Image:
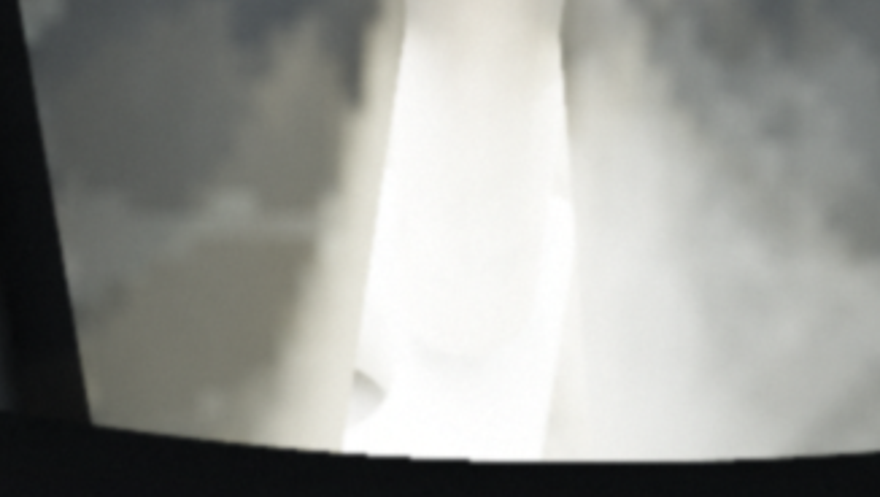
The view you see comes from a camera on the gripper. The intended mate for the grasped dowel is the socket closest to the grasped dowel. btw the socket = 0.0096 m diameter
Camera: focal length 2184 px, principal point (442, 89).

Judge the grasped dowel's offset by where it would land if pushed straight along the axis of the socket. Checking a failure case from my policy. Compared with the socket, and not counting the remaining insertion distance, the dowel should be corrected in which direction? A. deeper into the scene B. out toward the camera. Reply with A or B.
B

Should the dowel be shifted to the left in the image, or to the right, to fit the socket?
It should be shifted to the left.

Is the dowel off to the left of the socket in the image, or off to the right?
It's off to the right.

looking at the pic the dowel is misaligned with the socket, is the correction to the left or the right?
to the left
